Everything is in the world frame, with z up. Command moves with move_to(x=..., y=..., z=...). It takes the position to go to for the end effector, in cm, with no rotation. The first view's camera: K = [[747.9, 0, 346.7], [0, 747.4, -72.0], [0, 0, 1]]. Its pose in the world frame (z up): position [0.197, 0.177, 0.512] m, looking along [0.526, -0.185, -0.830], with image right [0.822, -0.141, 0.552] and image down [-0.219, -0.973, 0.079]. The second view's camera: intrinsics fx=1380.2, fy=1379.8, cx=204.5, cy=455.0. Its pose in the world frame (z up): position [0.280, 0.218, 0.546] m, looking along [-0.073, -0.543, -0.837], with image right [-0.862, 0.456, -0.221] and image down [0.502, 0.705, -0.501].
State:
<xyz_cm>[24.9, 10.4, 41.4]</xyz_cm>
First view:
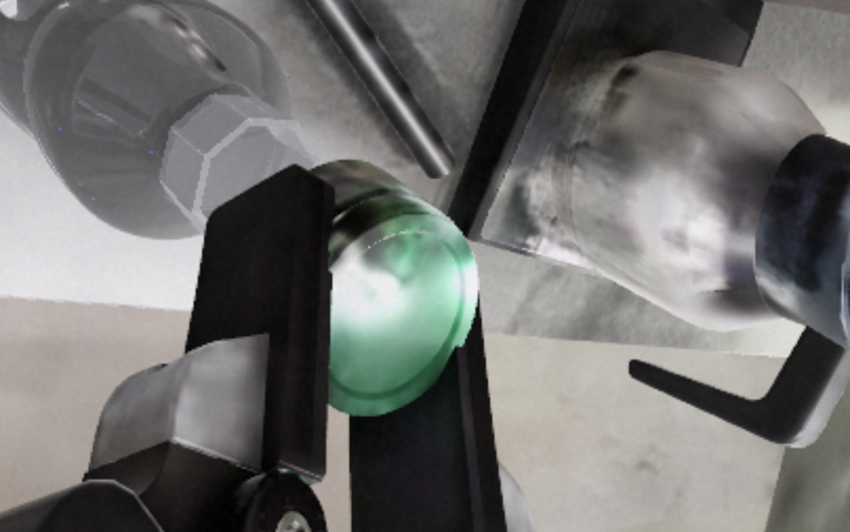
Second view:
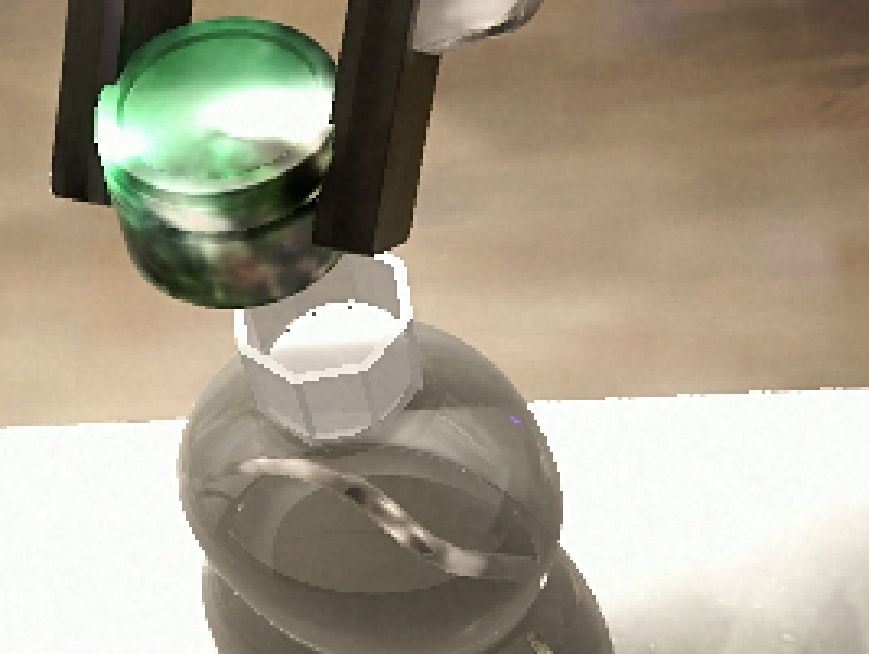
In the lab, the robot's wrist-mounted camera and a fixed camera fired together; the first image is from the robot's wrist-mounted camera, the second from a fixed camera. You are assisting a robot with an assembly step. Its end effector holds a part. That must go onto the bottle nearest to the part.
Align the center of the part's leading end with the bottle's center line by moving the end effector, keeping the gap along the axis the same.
move_to(x=24.4, y=11.2, z=41.4)
